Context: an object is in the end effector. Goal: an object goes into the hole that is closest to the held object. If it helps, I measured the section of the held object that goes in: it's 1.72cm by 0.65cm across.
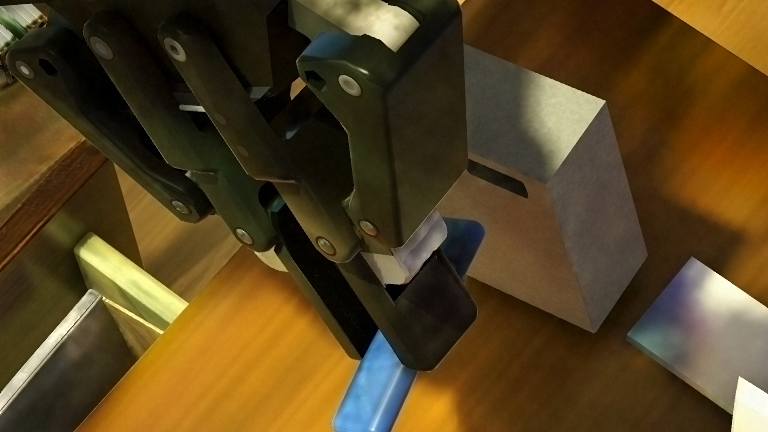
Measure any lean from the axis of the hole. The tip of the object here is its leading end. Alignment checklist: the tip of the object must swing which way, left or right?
right

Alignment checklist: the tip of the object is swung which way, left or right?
left

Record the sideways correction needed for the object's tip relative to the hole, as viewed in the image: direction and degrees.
Right, 9°

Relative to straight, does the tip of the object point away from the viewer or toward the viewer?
toward

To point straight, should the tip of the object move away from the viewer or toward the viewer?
away

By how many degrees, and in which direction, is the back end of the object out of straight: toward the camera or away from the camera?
5°, away from the camera
